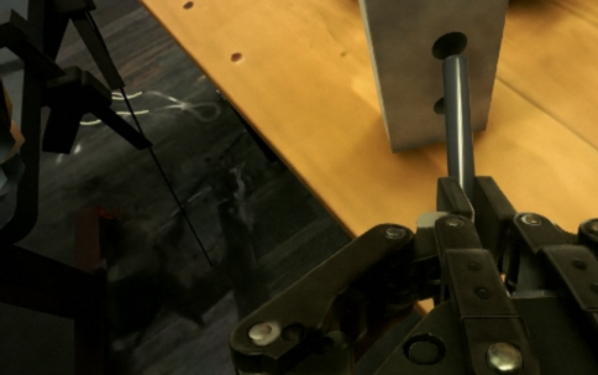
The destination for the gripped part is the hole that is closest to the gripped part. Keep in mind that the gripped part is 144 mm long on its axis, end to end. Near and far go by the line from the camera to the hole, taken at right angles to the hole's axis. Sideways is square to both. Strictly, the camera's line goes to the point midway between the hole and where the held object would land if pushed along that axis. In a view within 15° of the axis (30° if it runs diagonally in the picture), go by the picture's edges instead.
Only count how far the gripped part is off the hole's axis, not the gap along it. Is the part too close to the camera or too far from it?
Too close
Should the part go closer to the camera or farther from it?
Farther
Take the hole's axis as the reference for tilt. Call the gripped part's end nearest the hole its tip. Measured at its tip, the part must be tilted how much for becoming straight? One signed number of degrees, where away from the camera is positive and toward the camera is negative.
+9°
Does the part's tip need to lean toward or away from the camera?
It needs to lean away from the camera.
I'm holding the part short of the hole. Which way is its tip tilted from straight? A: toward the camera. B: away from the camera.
A
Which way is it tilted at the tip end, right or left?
right
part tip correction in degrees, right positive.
-16
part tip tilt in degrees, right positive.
16
